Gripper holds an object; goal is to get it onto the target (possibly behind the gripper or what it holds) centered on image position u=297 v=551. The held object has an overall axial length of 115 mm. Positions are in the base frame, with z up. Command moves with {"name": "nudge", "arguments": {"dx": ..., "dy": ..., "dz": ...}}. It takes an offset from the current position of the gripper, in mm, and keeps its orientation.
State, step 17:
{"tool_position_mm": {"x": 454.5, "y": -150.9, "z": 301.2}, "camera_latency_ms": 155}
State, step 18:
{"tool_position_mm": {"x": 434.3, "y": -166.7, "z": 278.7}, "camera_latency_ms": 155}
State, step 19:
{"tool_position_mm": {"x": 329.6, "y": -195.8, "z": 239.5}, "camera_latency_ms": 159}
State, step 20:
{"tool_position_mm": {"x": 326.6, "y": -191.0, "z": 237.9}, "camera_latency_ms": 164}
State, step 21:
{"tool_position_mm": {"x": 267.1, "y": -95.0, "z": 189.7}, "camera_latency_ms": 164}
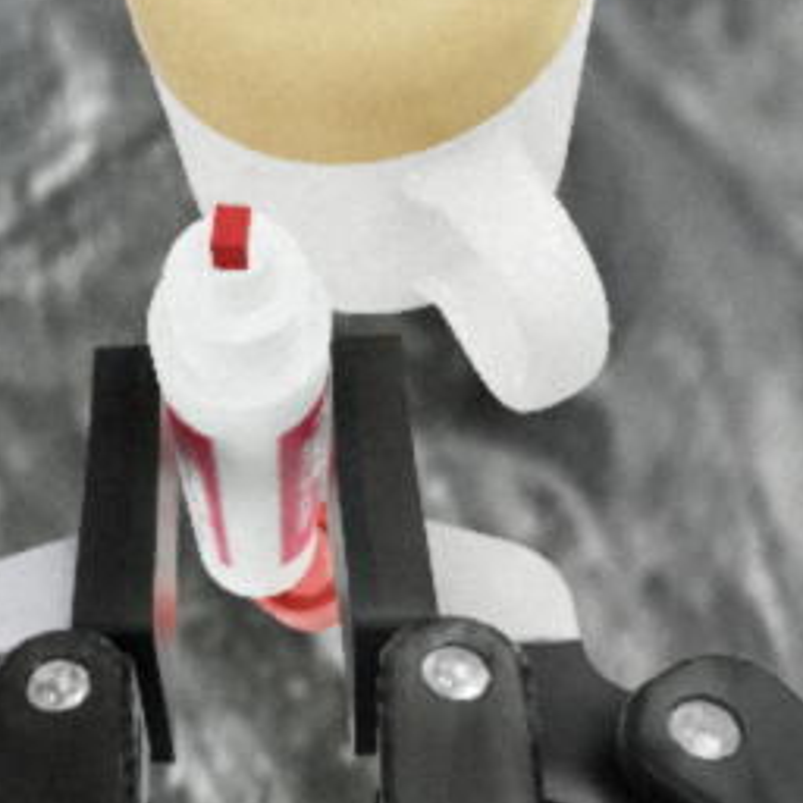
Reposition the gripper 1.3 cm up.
{"name": "nudge", "arguments": {"dx": 0.0, "dy": 0.0, "dz": 13.0}}
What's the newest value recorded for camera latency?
164 ms
